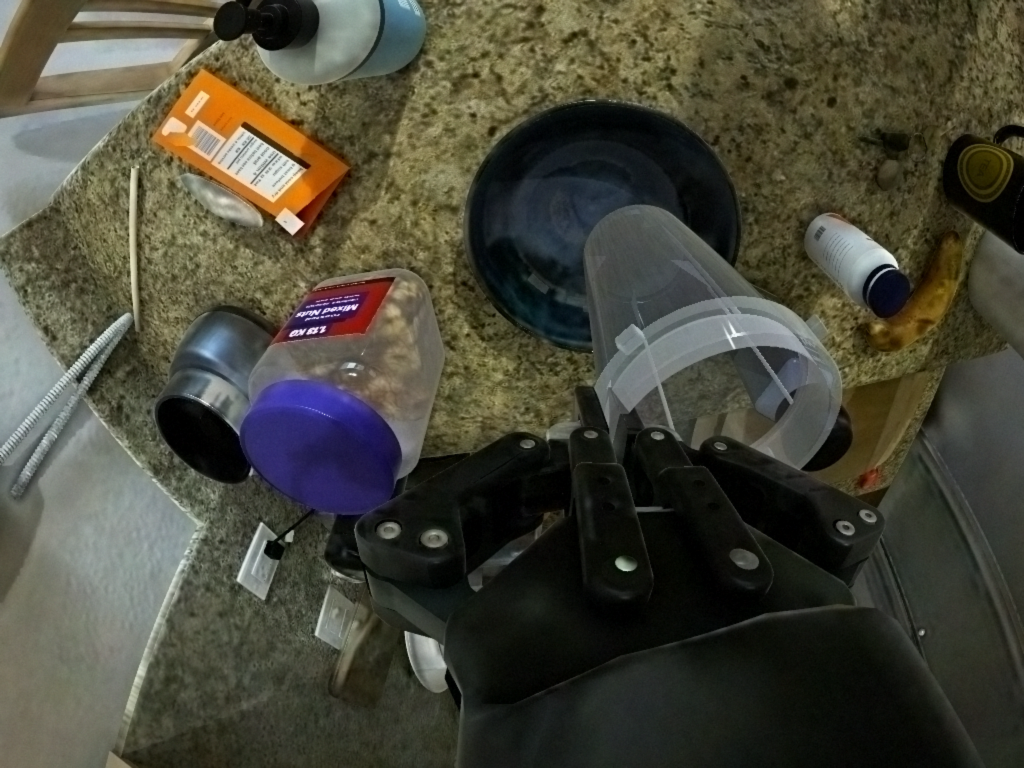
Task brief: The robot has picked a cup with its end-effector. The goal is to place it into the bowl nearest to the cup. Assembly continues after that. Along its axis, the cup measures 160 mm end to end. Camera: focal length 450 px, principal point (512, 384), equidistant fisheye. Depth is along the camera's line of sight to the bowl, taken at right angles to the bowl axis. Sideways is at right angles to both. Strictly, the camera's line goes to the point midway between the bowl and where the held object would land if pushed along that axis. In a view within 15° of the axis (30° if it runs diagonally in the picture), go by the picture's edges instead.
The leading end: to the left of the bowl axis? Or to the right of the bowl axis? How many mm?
13.8 mm right

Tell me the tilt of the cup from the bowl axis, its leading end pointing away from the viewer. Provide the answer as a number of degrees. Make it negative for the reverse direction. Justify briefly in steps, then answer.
If it were straight, the cup would be seen about 26° from end-on
It's seen about 29° from end-on
Its back end leans 29 - 26 = 3° away from the viewer, so its leading end points toward the viewer
Final answer: -3

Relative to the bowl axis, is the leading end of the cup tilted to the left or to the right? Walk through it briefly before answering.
Leading end at (637, 255)
50 mm back along its center line: (657, 293)
If it were straight, that would be at (653, 292)
The difference has a component of 3.1 px to the right
At about 1.76 px/mm, that's 3.1 / 1.76 = 1.8 mm
Its back end leans asin(1.8 / 50) = 2° that way, so its leading end points to the left
Final answer: Left

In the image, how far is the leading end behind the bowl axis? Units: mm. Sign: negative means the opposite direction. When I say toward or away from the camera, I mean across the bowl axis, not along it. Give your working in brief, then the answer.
Leading end at (637, 255), bowl at (608, 240)
Gap along the axis ≈ 3.8 mm
Pushed straight in, it lands at (636, 253)
Its miss has a component of 21.7 px away from the viewer
Scale that way ≈ 1.39 px/mm
Offset = 21.7 / 1.39 = 15.6 mm
Final answer: 15.6

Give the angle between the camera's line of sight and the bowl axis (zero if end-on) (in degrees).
23

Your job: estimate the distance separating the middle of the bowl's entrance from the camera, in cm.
29.6 cm

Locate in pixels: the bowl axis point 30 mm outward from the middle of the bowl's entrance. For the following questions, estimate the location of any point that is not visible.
(615, 259)

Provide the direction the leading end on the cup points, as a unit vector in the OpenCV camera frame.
[0.00, -0.66, 0.75]

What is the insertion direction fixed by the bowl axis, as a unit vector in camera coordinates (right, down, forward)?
[0.05, -0.65, 0.76]
